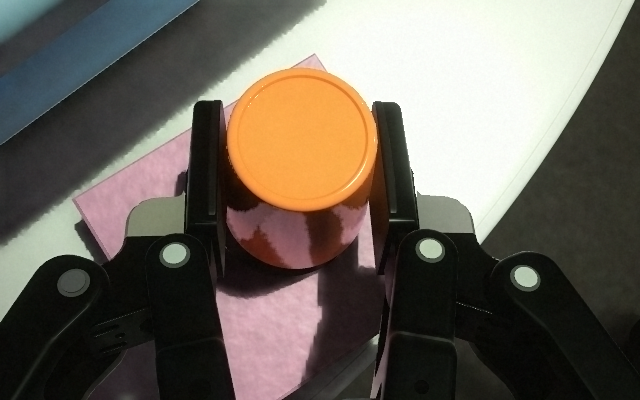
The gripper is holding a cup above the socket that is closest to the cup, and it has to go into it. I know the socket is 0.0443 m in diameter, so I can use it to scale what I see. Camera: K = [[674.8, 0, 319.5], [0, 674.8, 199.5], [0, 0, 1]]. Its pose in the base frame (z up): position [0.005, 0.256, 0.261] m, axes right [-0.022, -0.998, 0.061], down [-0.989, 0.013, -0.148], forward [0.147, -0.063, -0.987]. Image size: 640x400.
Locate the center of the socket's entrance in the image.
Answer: (286, 199)
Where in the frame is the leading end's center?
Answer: (295, 196)
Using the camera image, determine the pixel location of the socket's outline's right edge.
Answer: (362, 200)
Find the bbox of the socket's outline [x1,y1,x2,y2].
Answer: [209, 125, 362, 276]
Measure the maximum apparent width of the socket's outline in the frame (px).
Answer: 154 px
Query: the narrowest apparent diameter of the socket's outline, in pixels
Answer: 151 px
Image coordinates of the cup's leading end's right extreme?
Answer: (367, 197)
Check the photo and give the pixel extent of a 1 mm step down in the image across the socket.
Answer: 3.4
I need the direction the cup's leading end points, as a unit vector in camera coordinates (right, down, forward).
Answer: [-0.07, 0.22, 0.97]
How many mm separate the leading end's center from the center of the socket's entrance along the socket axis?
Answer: Can't tell exactly when looking along the axis: probably 0 to 19 mm. A side view would help.
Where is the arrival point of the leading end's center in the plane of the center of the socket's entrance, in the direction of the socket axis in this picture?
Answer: (294, 200)
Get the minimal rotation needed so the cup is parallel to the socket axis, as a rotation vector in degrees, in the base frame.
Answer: [0, -4, 0]
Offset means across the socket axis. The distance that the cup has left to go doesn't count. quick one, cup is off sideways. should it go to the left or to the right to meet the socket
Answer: to the left
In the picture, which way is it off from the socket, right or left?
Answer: right
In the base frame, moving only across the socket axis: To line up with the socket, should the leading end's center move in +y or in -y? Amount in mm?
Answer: +y, 2 mm
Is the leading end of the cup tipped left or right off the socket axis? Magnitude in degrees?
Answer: 0 degrees
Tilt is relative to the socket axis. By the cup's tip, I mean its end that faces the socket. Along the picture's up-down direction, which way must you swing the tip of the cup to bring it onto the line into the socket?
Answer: Upward
